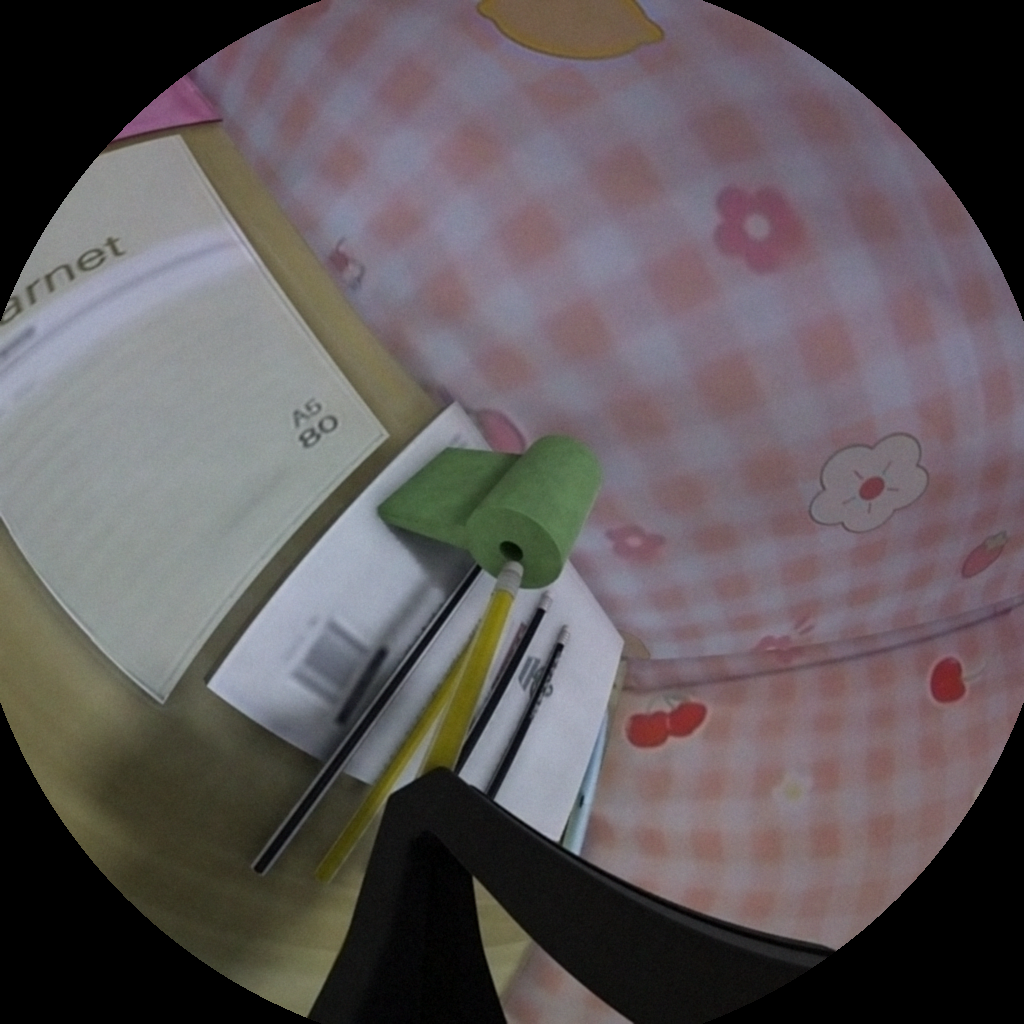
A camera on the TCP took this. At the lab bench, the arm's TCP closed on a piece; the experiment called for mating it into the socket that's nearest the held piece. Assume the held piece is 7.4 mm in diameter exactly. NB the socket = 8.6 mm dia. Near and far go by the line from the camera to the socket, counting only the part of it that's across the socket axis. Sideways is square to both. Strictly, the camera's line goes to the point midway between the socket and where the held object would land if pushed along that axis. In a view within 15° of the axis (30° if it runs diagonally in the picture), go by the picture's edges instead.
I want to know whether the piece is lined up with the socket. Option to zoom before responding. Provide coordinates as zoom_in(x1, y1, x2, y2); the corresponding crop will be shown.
zoom_in(410, 490, 560, 640)
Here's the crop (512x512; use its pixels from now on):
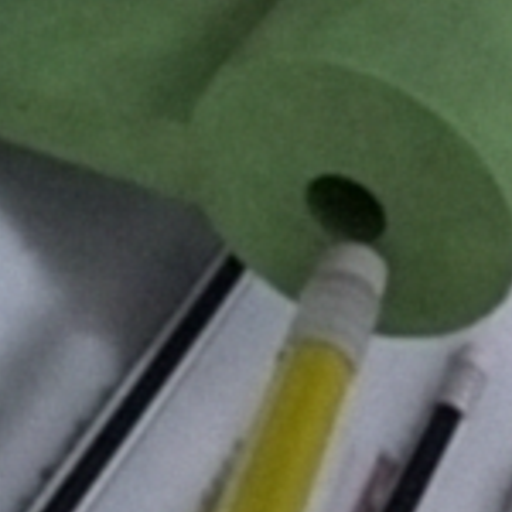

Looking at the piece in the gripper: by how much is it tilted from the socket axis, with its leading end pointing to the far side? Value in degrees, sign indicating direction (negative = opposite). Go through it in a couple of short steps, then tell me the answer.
If it were straight, the piece would be seen about 51° from end-on
It's seen about 41° from end-on
Its back end leans 51 - 41 = 10° to the near side, so its leading end points to the far side
Final answer: 10

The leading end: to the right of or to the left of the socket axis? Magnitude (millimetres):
Right, 3.7 mm

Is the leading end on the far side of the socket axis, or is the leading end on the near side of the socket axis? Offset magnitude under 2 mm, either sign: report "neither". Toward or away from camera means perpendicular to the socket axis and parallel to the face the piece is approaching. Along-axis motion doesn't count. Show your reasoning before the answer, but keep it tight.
Leading end at [355, 265], socket at [345, 209]
Gap along the axis ≈ 1.2 mm
Pushed straight in, it lands at [360, 257]
Its miss has a component of 32.6 px to the far side
Scale that way ≈ 6.59 px/mm
Offset = 32.6 / 6.59 = 4.9 mm
Final answer: Far side

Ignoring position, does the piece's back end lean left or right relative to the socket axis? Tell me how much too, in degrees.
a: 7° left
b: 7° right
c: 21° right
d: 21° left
b

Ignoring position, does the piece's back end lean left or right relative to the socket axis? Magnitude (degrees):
Right, 7°
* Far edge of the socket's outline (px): [330, 233]
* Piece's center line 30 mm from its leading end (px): [269, 493]
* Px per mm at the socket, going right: 10.5
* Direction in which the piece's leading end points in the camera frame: [0.23, -0.50, 0.83]
